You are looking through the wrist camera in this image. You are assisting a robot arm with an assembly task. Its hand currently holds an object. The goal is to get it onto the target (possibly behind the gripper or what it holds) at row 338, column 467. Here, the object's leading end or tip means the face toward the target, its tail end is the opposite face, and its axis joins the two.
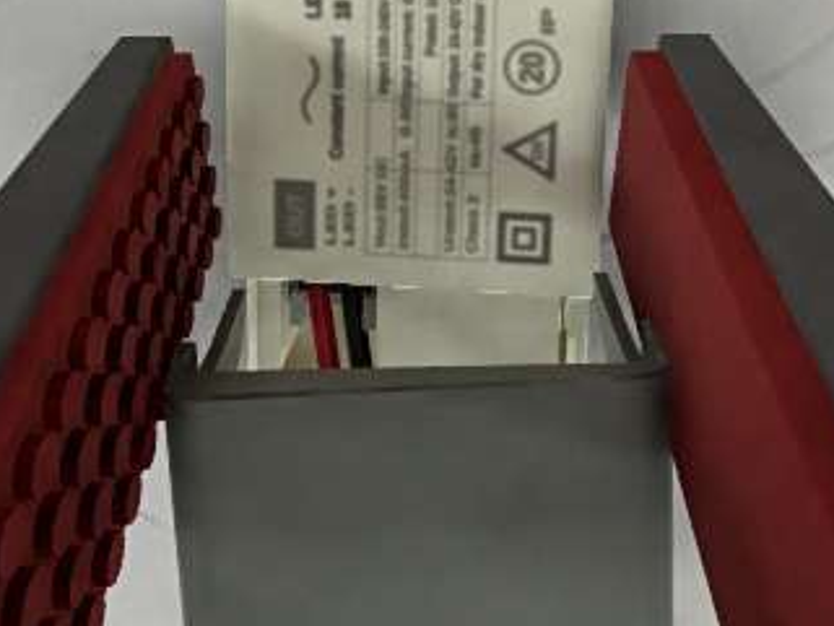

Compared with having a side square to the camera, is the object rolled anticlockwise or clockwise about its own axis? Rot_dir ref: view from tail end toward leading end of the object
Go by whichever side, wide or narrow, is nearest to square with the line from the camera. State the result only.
anticlockwise
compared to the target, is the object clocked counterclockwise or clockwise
counterclockwise
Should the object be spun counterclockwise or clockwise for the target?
Clockwise
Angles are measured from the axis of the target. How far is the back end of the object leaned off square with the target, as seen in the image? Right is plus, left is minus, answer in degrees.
5°
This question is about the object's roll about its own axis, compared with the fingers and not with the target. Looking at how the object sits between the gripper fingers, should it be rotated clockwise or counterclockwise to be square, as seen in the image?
Clockwise
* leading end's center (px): (425, 386)
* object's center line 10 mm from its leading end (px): (424, 457)
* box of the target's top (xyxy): [376, 277, 562, 398]
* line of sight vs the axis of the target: 30 degrees
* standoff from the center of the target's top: 10.1 mm
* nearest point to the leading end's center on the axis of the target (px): (463, 394)
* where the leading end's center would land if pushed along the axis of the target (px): (433, 331)
